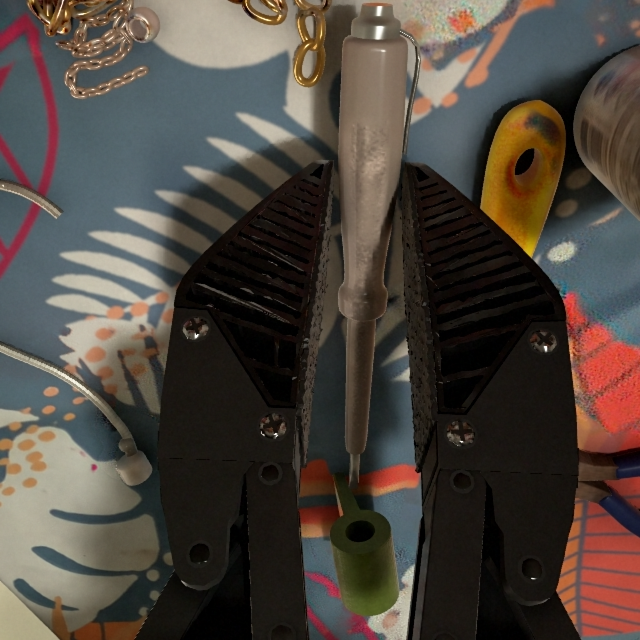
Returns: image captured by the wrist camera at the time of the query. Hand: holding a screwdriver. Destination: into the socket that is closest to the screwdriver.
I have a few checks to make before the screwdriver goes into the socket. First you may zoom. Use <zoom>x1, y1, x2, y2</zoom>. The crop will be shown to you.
<zoom>260, 390, 440, 570</zoom>
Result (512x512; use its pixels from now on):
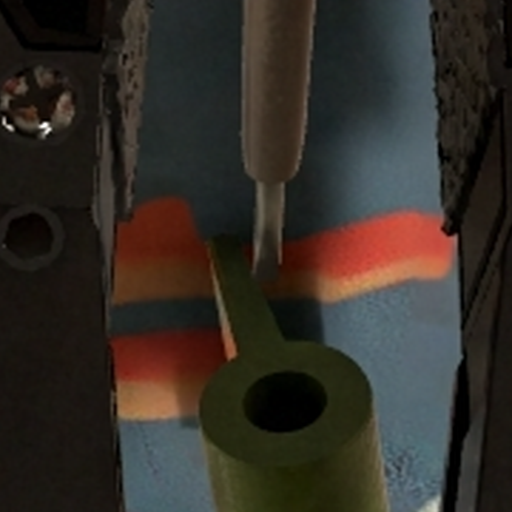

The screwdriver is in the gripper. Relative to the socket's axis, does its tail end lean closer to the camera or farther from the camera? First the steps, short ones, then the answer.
If it were straight, the screwdriver would be seen about 50° from end-on
It's seen about 48° from end-on
Its tail end leans 50 - 48 = 2° closer to the camera, so its leading end points farther from the camera
Final answer: closer

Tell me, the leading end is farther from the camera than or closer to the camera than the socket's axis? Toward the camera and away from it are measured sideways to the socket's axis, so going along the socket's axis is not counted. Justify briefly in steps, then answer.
Leading end at (265,278), socket at (284,401)
Gap along the axis ≈ 18.8 mm
Pushed straight in, it lands at (287,412)
Its miss has a component of 11.6 px closer to the camera
Scale that way ≈ 6.57 px/mm
Offset = 11.6 / 6.57 = 1.8 mm
Final answer: closer

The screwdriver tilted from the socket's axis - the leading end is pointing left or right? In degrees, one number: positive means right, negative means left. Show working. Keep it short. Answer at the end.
Leading end at (265,278)
30 mm back along its center line: (277,46)
If it were straight, that would be at (227,42)
The difference has a component of 47.9 px right
At about 10.21 px/mm, that's 47.9 / 10.21 = 4.7 mm
Its tail end leans asin(4.7 / 30) = 9° that way, so its leading end points left
Final answer: -9
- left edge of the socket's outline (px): (242,407)
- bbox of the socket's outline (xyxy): [242, 370, 327, 432]
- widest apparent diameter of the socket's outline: 85 px
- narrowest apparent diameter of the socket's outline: 61 px
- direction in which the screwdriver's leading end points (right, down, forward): [-0.01, 0.87, 0.49]
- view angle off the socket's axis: 47 deg
